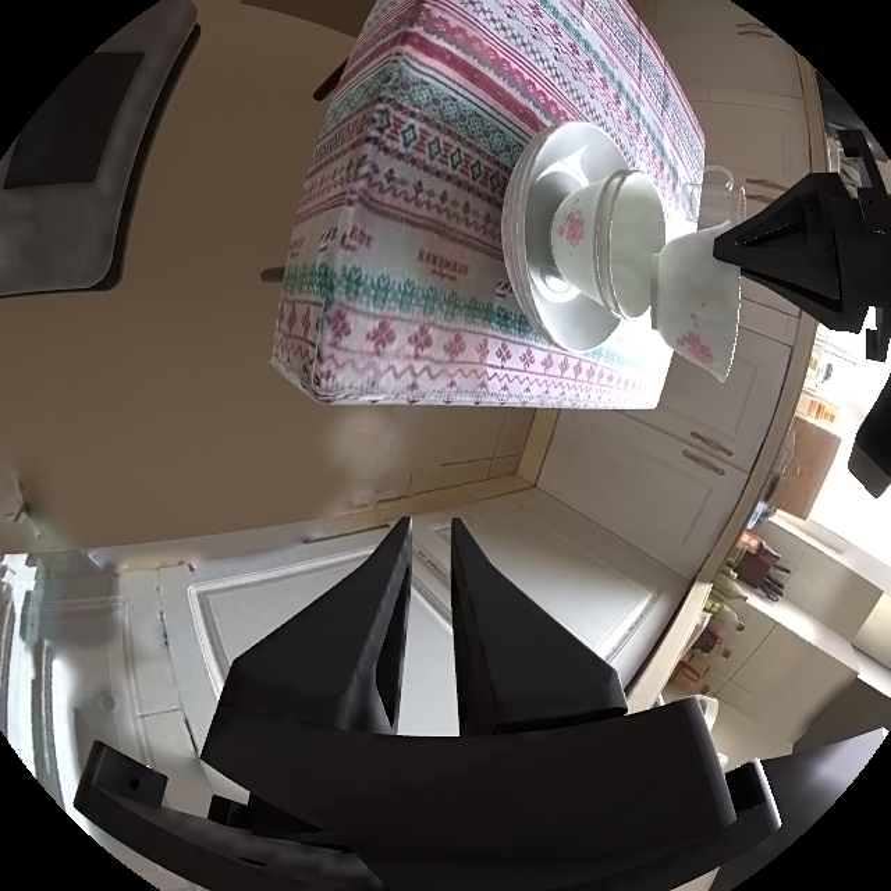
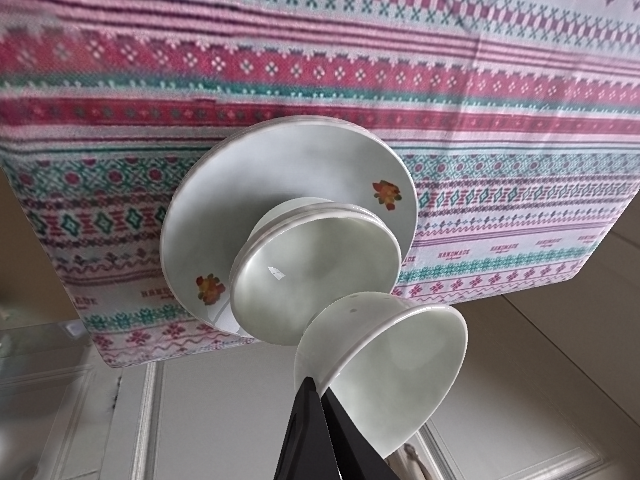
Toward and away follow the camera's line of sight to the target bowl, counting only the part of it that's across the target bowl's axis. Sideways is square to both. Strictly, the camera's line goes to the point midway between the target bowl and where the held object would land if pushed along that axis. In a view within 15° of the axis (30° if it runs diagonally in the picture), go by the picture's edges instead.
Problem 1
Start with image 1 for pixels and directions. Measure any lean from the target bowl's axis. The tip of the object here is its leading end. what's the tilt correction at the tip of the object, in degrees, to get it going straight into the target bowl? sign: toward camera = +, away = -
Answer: -14°

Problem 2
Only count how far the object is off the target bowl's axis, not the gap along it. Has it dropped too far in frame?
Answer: Yes

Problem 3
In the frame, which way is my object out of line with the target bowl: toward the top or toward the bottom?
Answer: bottom

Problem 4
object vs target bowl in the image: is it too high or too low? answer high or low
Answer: low

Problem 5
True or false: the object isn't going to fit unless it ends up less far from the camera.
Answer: True

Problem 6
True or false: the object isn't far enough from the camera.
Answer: False

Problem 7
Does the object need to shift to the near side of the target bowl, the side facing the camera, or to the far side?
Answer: near

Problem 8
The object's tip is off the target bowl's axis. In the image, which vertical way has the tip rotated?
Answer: Down
